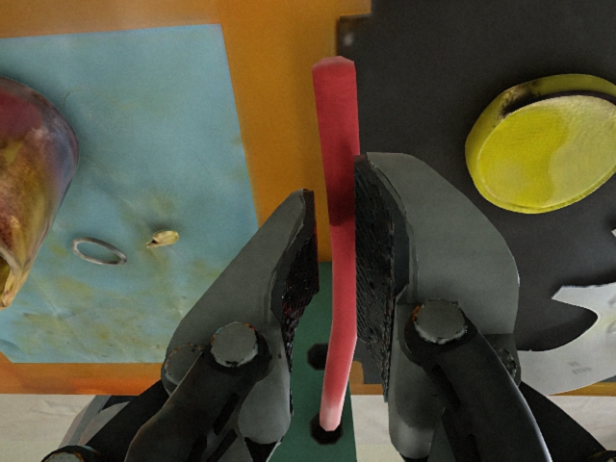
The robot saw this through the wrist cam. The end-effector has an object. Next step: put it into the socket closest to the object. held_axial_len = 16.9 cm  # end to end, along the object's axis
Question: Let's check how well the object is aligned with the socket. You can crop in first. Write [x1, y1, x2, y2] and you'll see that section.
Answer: [270, 360, 370, 460]
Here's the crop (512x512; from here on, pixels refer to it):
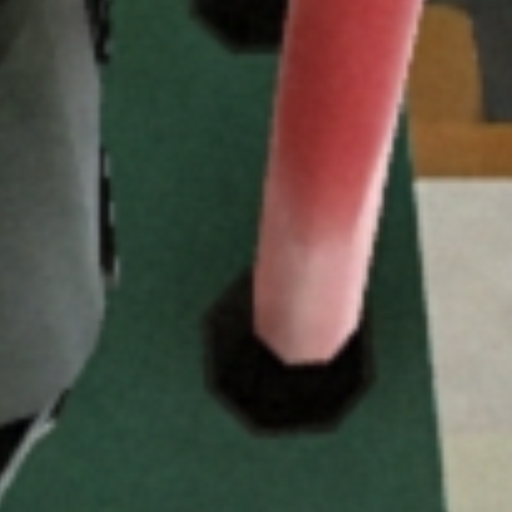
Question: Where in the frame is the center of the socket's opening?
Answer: [288, 348]
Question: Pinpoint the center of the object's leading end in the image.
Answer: [305, 309]
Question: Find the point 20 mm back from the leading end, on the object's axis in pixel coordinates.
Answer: [305, 206]
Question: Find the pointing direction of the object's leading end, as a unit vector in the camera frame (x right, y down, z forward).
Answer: [0.03, 0.67, 0.74]
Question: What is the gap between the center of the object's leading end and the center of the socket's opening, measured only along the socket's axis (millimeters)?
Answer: 7.9
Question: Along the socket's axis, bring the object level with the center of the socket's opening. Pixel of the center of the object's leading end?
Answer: [306, 346]
